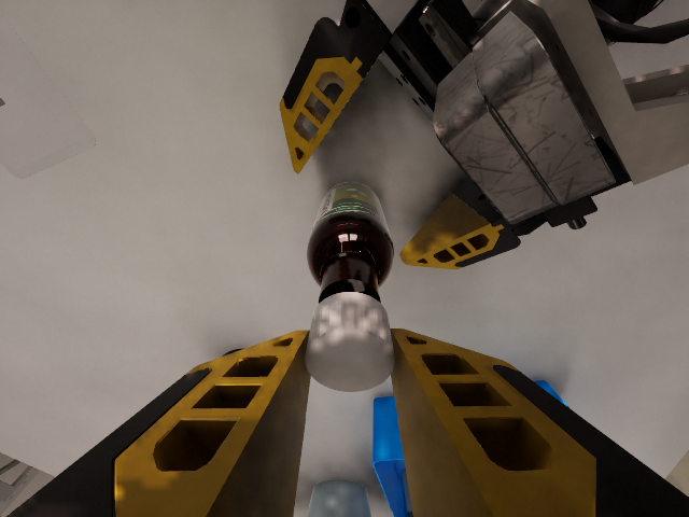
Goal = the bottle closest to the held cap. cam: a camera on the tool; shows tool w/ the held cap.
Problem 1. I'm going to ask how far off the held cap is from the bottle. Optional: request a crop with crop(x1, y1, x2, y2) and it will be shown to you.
crop(290, 270, 450, 430)
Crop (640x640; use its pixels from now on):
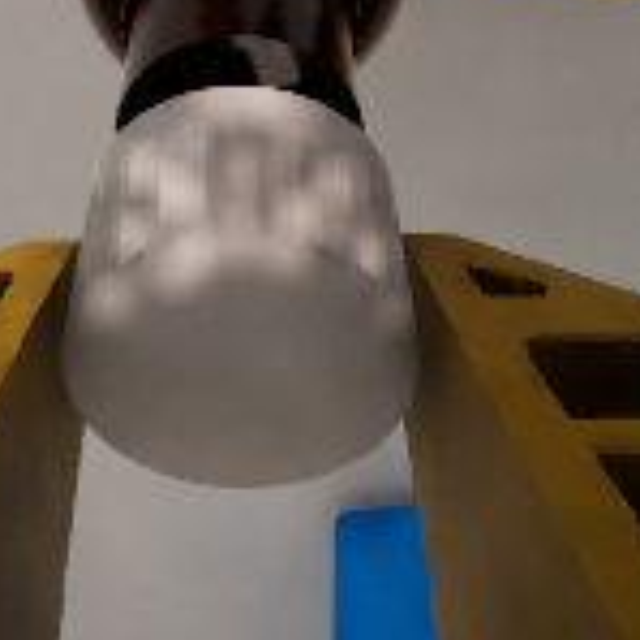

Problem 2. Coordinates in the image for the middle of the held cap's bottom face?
(241, 208)

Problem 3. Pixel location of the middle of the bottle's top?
(239, 137)

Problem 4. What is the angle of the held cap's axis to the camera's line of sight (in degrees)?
44

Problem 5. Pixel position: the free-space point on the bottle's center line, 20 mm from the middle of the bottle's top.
(237, 296)

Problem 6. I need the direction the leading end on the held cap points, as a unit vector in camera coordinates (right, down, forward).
[0.03, -0.48, 0.88]

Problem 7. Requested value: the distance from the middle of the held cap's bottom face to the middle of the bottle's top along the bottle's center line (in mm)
7.2

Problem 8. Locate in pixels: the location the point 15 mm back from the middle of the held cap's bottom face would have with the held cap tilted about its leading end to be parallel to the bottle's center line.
(240, 339)

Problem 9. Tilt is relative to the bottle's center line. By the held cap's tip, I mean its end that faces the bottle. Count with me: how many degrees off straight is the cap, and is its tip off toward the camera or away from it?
2 degrees, away from the camera.

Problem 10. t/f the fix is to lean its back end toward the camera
false

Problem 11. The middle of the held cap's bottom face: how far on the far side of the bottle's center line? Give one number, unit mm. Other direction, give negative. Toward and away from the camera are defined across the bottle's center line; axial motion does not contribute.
2.7

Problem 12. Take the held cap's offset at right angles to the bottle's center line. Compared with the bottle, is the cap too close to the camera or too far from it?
Too far
